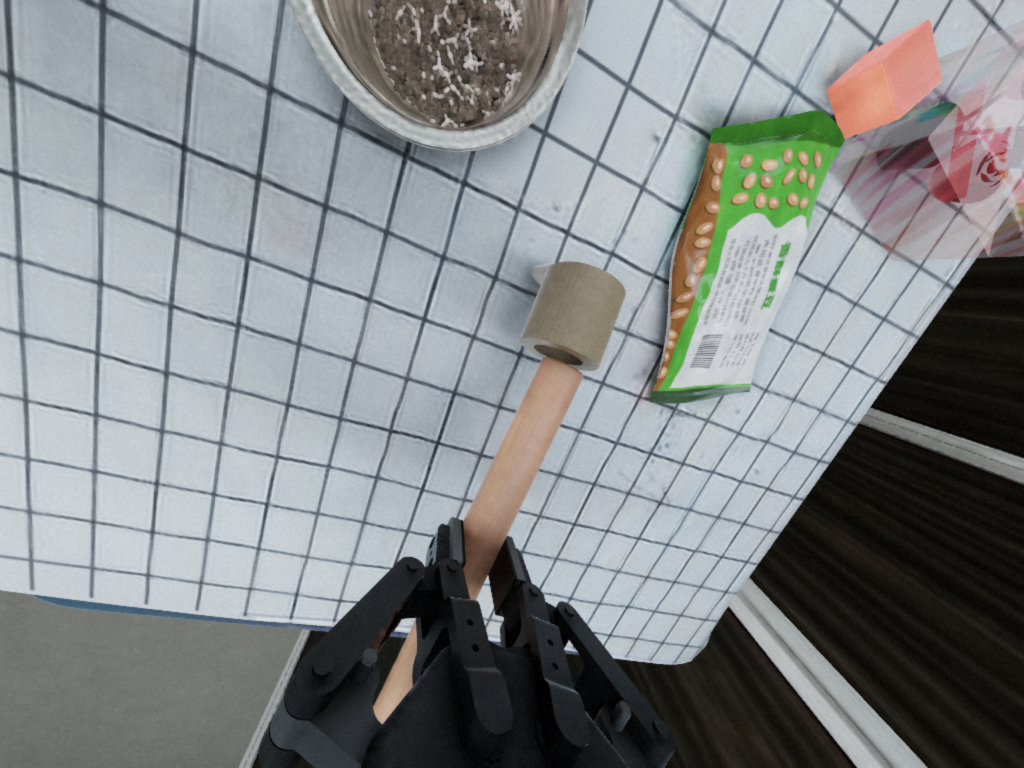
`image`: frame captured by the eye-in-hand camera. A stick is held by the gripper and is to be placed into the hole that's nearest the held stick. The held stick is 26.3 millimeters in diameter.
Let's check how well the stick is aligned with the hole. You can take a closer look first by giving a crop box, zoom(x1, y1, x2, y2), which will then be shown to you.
zoom(440, 300, 660, 520)
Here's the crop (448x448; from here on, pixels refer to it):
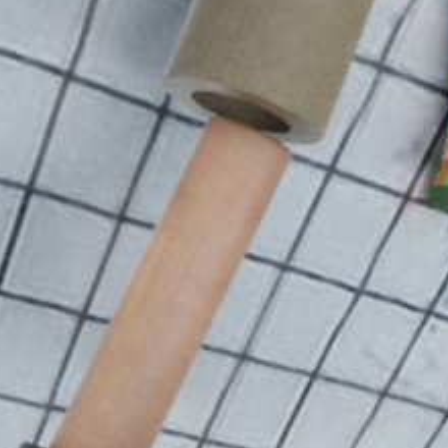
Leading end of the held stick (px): (252, 133)
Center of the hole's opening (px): (240, 112)
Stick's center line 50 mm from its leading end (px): (176, 289)
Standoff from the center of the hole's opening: 3 mm
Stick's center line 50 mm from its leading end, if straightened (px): (190, 297)
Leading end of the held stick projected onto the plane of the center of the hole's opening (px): (256, 122)

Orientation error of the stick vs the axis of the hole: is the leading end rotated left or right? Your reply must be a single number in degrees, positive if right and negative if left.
5.0

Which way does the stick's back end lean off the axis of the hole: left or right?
Left

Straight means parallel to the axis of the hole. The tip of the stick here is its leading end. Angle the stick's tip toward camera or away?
away

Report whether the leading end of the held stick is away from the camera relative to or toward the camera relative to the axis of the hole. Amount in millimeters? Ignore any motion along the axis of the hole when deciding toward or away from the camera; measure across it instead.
Unclear from this view: somewhere between 3 mm away and 14 mm away. I'd look again from closer, or from another side.

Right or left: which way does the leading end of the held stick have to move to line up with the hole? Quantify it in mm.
Left, 5 mm

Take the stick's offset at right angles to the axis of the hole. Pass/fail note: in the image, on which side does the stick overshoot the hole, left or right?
Right
